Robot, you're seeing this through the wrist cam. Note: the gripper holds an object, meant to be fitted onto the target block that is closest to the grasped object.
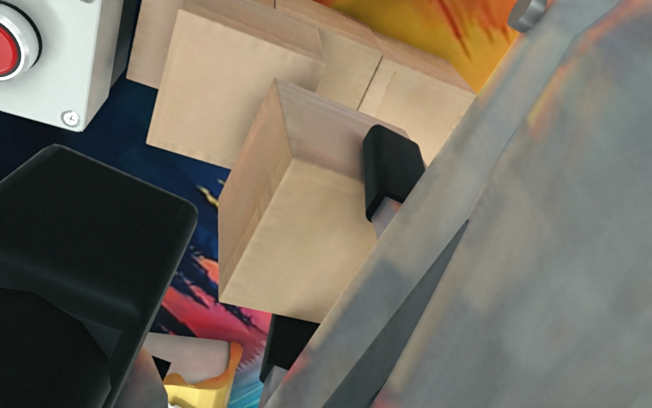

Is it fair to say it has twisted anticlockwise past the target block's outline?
No

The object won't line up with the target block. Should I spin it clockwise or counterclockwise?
Spin it 4.7° counterclockwise.

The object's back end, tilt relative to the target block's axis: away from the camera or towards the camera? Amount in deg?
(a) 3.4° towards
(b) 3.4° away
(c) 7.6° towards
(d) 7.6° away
b

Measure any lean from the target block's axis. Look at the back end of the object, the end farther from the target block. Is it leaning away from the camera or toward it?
Away

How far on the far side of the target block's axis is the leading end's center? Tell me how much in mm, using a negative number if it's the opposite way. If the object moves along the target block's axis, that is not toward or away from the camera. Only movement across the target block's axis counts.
1.3

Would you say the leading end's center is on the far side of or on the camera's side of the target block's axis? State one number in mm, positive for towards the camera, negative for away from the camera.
-1.3

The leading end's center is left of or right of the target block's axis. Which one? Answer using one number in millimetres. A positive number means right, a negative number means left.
-13.9

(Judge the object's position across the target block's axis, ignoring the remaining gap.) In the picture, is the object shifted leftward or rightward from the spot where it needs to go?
It's shifted leftward.

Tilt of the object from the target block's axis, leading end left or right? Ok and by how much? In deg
left, 4.8°
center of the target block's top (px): [328, 91]
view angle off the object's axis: 32.7°
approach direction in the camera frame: [-0.08, -0.55, 0.83]
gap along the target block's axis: 71.7 mm
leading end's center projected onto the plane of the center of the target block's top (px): [303, 98]
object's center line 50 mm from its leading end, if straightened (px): [318, 238]
